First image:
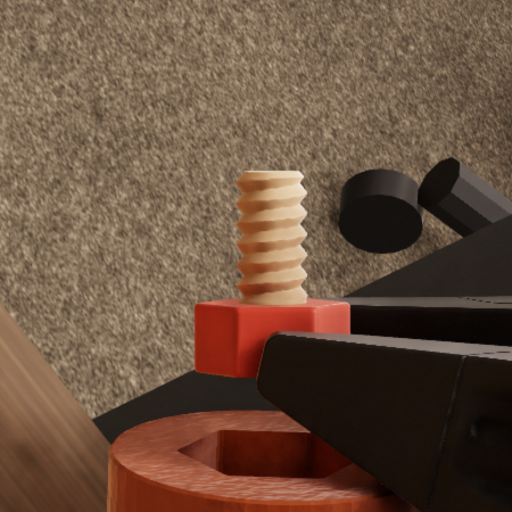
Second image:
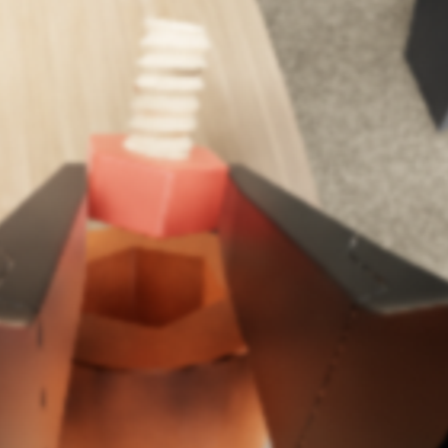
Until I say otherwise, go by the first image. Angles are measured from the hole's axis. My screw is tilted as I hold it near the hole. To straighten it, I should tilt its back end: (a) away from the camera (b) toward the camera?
b

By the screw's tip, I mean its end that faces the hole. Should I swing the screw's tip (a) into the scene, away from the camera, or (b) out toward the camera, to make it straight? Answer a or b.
a

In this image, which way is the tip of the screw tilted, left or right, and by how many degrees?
Right, 3 degrees

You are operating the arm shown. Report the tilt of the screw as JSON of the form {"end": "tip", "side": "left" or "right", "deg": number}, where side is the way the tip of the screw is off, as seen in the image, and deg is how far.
{"end": "tip", "side": "right", "deg": 3}

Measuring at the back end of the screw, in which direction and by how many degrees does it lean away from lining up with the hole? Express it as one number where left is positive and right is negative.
+3°
